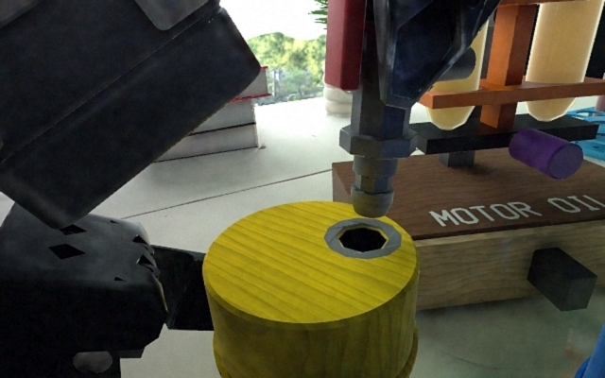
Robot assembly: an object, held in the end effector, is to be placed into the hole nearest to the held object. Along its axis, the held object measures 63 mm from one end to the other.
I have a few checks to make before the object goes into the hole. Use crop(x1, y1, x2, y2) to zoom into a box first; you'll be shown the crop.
crop(270, 90, 510, 330)
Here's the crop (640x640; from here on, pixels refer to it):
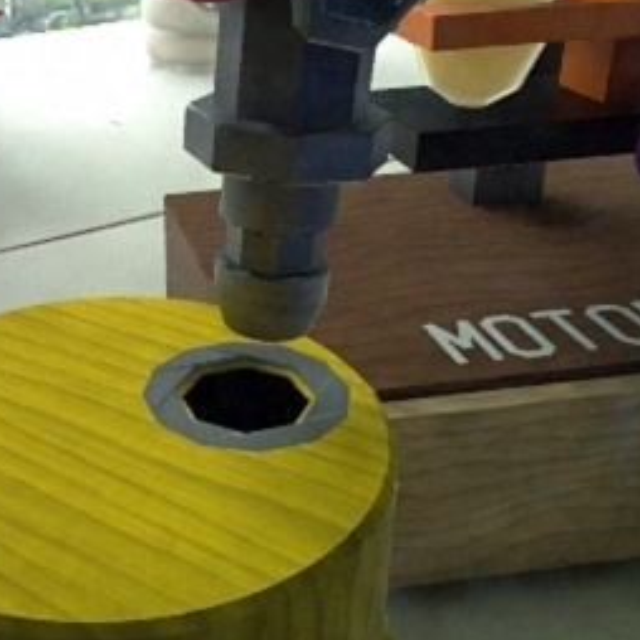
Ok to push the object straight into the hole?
No. Swing the object's back end 4 deg left and 2 deg toward the camera, pivoting on its lower end. Shift the object 2.0 mm left and 3.1 mm toward the camera. Then guide it straight in.
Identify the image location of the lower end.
[265, 323]
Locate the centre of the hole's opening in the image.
[245, 391]
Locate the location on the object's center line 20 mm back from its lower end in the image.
[285, 147]
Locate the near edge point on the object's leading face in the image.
[265, 345]
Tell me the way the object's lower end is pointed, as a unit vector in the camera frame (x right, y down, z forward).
[-0.02, 0.92, 0.39]
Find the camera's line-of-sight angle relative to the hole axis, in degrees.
58
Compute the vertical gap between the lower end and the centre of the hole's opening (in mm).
6.9
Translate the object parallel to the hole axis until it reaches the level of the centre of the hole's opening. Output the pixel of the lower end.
[264, 377]
